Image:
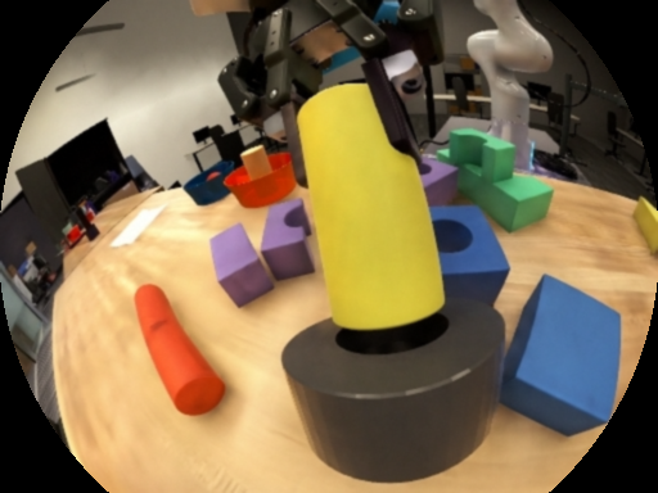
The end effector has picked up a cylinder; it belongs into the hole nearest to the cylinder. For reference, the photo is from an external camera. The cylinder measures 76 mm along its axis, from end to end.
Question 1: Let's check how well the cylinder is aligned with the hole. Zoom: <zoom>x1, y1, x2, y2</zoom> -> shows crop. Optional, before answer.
<zoom>240, 10, 620, 390</zoom>
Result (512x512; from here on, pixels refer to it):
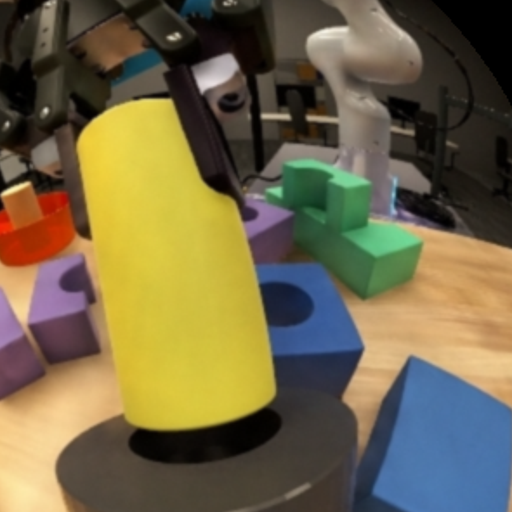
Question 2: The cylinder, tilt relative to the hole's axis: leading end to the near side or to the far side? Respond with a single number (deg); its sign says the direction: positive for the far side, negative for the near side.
-1
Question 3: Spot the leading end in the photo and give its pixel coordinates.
[200, 404]
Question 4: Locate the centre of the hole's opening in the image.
[204, 428]
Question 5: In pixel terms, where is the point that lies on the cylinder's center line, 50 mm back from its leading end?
[160, 214]
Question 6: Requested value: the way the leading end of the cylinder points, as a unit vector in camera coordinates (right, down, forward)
[0.19, 0.98, -0.06]
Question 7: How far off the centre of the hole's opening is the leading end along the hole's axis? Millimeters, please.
7 mm
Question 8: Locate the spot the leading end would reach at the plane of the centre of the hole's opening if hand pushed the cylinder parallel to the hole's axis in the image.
[203, 428]
